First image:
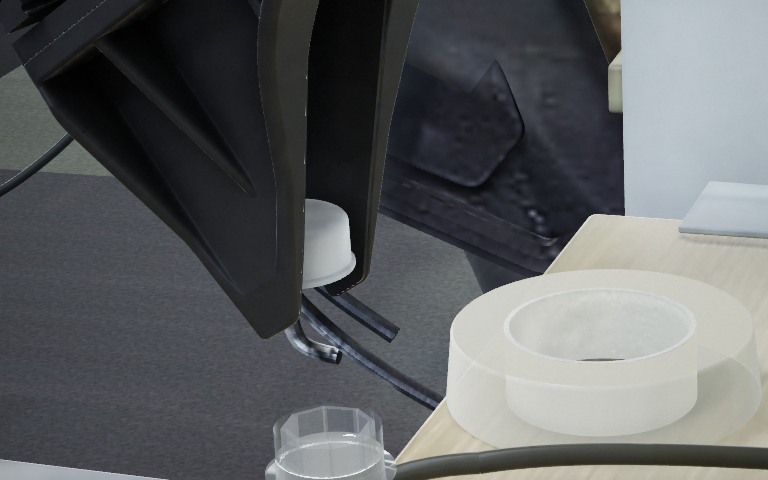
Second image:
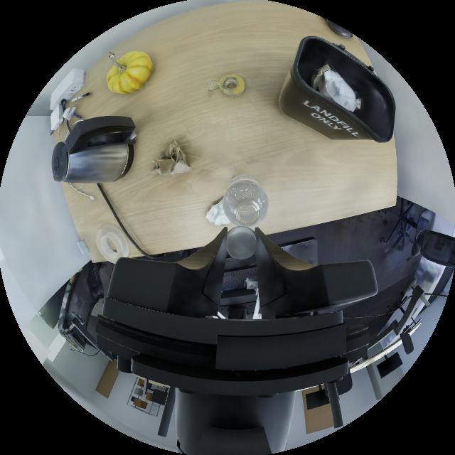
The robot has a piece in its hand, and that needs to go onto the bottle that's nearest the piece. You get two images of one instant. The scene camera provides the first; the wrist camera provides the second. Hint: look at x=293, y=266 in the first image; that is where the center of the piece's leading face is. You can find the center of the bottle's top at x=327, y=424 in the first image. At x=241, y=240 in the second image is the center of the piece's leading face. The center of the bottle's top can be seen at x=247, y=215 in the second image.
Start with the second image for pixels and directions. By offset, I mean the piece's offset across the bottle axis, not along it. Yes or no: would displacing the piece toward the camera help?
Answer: Yes
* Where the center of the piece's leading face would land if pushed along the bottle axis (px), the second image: x=241, y=225
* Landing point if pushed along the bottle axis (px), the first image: x=303, y=405
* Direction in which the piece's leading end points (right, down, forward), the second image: [0.07, -0.37, 0.93]
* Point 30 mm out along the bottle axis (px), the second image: x=248, y=226
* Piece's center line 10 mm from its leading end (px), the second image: x=241, y=245
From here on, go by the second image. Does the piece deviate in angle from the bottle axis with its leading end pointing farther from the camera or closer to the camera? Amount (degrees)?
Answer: 1° farther
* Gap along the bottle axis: 35.0 mm
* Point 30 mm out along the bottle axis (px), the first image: x=319, y=304
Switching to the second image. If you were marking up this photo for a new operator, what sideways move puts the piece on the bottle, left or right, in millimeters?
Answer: Right, 7.7 mm
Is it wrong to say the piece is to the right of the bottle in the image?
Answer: Yes
